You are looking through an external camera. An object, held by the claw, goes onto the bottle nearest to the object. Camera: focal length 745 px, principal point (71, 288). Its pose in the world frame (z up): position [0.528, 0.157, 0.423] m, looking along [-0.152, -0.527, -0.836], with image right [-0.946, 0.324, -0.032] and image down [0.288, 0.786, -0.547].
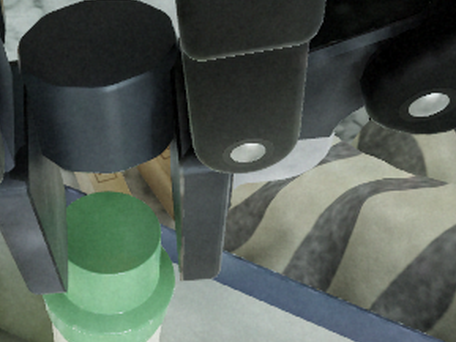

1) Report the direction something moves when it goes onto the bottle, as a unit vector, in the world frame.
[0.00, 0.00, -1.00]
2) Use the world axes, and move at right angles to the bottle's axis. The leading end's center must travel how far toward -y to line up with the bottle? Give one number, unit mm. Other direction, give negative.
3.1
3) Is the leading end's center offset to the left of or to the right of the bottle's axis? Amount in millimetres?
0.5 mm left
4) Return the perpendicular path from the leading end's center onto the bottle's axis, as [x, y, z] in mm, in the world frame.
[-1.7, -3.1, 0.0]
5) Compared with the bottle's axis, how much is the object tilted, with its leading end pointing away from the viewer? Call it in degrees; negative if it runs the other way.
-6
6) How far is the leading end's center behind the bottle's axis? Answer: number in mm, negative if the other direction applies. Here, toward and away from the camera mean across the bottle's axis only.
-3.5
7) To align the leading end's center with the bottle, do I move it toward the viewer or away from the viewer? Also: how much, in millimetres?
3.5 mm away
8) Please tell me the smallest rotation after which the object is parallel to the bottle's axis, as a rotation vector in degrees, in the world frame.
[-8, -4, 0]
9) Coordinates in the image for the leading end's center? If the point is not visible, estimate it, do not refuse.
(106, 125)
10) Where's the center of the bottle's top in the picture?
(108, 231)
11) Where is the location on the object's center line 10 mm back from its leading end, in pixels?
(98, 69)
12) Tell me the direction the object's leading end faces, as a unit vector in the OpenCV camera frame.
[0.15, 0.63, 0.76]
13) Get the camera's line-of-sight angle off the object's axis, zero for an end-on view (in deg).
52
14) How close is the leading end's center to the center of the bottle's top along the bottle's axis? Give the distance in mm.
30.7 mm
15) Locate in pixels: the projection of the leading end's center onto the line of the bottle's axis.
(109, 109)
